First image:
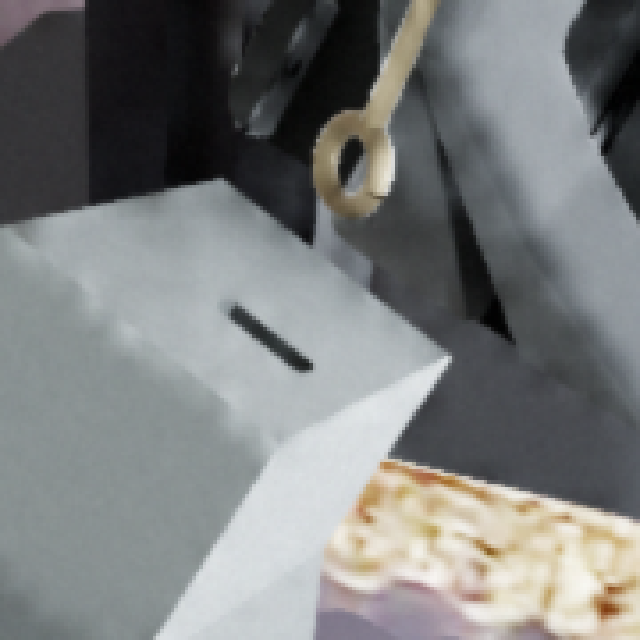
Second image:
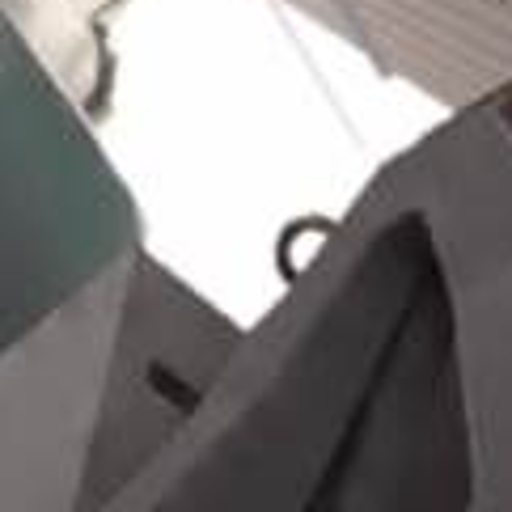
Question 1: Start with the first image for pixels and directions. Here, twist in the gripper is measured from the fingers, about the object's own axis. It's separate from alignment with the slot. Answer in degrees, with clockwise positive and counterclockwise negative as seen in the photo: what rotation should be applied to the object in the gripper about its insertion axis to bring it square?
-23.3°
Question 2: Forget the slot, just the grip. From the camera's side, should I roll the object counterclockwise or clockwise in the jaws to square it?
counterclockwise
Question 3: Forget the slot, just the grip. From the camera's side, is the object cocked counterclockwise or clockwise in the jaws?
clockwise
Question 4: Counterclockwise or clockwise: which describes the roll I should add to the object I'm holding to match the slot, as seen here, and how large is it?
Counterclockwise, 25.4°.
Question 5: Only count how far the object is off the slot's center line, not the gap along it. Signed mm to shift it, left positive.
-1 mm
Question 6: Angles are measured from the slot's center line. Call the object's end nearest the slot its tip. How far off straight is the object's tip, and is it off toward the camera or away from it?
5.0°, away from the camera
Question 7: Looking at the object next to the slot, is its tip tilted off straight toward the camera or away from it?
Its tip is tilted off away from the camera.
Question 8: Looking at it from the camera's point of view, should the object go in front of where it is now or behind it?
behind
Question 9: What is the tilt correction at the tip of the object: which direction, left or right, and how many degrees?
Left, 5.7°
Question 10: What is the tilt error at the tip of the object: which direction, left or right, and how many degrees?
Right, 5.7°
